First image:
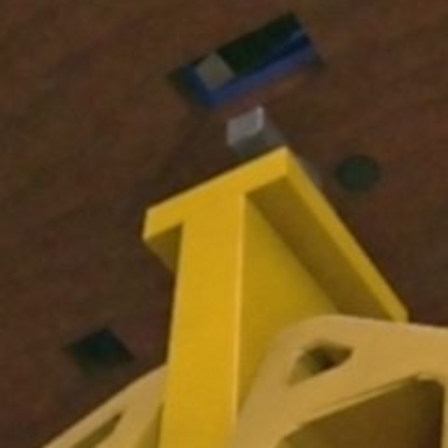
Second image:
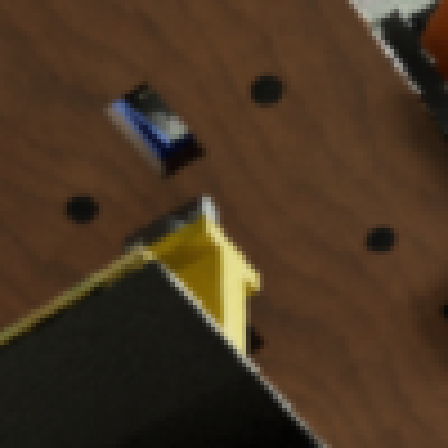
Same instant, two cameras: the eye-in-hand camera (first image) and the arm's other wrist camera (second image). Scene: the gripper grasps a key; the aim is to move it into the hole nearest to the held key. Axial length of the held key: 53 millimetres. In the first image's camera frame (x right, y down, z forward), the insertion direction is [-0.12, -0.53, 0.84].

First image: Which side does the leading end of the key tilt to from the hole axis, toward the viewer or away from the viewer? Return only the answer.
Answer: toward
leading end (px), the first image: (283, 166)
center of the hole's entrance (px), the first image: (246, 72)
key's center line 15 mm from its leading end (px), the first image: (284, 265)
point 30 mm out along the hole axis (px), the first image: (235, 214)
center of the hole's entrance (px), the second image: (155, 131)
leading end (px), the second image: (169, 224)
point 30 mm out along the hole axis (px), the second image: (167, 229)
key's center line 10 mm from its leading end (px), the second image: (167, 261)
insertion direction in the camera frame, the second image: [-0.05, -0.54, 0.84]
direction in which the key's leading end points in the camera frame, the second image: [0.04, -0.55, 0.83]
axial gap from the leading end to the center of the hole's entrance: 21.9 mm
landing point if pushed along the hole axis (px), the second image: (160, 153)
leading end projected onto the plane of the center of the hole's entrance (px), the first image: (284, 70)
